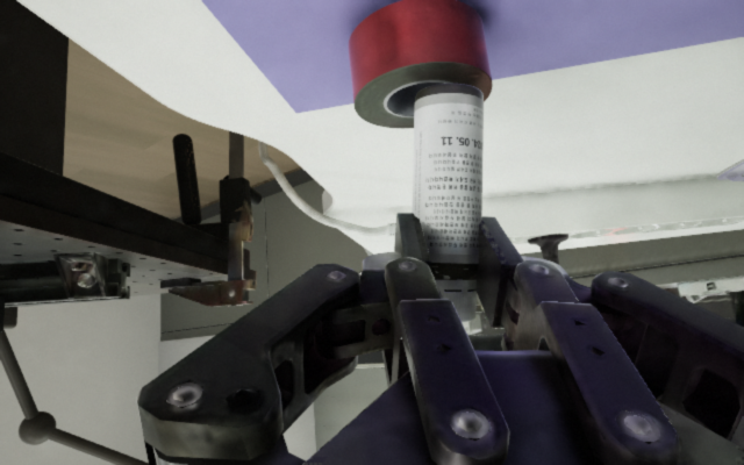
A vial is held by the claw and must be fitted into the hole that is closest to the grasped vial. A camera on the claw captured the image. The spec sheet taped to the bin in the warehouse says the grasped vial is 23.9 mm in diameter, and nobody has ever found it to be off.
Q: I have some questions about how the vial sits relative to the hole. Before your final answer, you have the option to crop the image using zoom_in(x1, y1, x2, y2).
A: zoom_in(210, 0, 610, 400)
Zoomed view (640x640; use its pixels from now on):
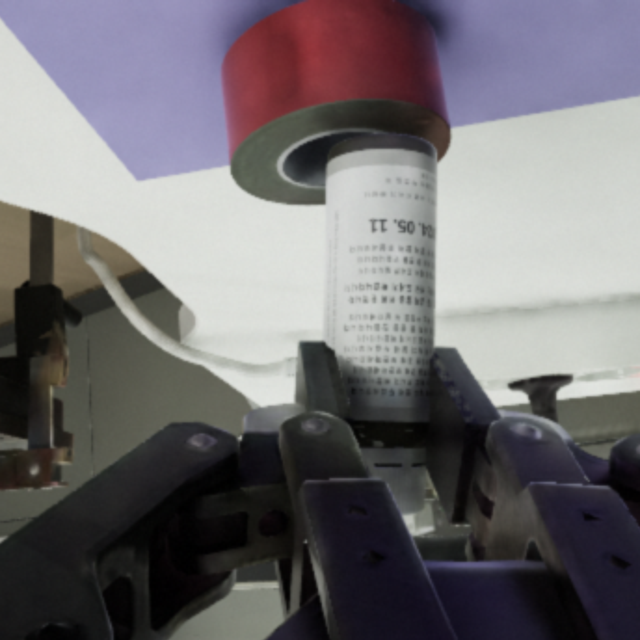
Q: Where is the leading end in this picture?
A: (382, 149)
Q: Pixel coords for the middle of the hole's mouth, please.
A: (340, 160)
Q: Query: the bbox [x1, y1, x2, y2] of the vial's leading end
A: [327, 130, 436, 166]
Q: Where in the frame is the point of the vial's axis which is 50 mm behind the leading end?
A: (376, 378)
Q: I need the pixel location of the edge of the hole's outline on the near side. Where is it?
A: (335, 133)
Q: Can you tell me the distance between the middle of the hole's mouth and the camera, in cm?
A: 18.9 cm
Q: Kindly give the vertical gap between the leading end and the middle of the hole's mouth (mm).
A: 4.2 mm
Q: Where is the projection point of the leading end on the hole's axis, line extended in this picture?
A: (342, 177)
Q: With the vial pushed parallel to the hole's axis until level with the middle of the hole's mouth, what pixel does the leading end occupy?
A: (379, 131)
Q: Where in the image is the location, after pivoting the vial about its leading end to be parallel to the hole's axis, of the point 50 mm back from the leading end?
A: (410, 373)
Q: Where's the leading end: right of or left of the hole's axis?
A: right
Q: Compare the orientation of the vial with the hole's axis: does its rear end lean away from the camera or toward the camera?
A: away
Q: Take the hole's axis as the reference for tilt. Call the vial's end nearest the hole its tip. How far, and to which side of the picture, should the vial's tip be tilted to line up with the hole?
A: 8° to the left
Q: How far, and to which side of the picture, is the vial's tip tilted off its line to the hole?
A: 8° to the right
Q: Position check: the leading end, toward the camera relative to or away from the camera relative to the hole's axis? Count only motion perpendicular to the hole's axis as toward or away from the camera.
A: toward
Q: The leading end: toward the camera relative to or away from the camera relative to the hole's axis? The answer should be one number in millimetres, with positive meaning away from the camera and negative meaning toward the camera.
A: -10.8
